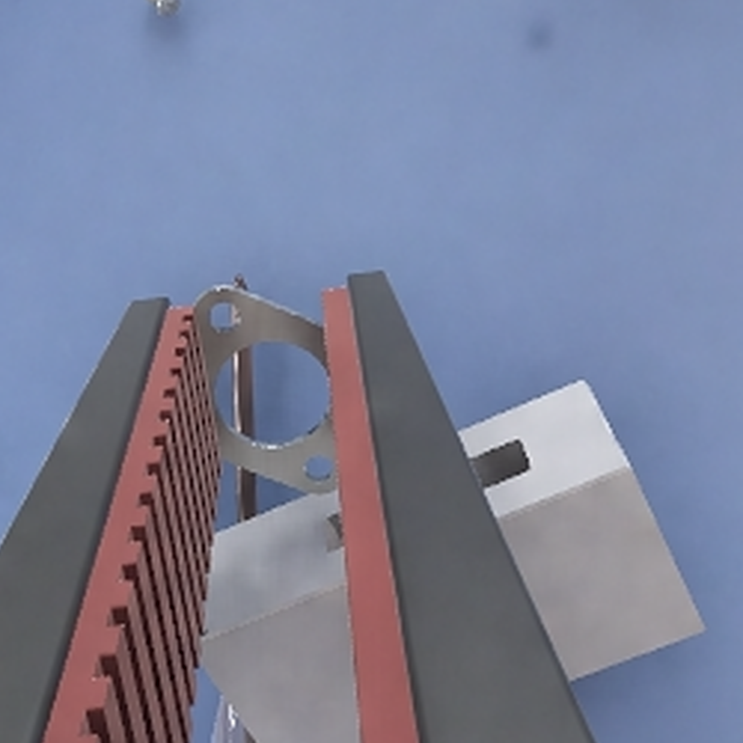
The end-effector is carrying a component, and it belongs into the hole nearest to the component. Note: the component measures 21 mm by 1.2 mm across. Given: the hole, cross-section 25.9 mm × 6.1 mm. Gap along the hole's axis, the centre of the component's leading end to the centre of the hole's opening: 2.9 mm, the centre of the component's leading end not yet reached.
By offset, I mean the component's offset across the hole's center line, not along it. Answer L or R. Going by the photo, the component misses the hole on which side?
L
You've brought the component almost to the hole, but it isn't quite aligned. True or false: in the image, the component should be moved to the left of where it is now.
False
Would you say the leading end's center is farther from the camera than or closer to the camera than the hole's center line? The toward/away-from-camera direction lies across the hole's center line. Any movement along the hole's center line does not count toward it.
Farther
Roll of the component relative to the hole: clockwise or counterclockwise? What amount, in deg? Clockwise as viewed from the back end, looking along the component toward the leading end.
2° counterclockwise
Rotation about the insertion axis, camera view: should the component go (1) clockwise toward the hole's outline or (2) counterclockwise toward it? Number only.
1
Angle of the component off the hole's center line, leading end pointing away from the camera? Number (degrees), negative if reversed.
-3
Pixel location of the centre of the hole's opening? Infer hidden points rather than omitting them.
(424, 495)
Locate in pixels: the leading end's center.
(333, 489)
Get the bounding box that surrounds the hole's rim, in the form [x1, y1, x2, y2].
[325, 437, 532, 553]
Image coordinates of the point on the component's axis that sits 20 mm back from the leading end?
(252, 360)
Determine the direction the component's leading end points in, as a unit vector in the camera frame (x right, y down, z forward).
[0.48, 0.84, 0.25]
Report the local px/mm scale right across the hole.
8.5
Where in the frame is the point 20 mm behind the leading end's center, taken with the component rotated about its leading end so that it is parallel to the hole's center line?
(257, 362)
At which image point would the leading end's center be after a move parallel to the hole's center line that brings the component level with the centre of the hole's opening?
(343, 506)
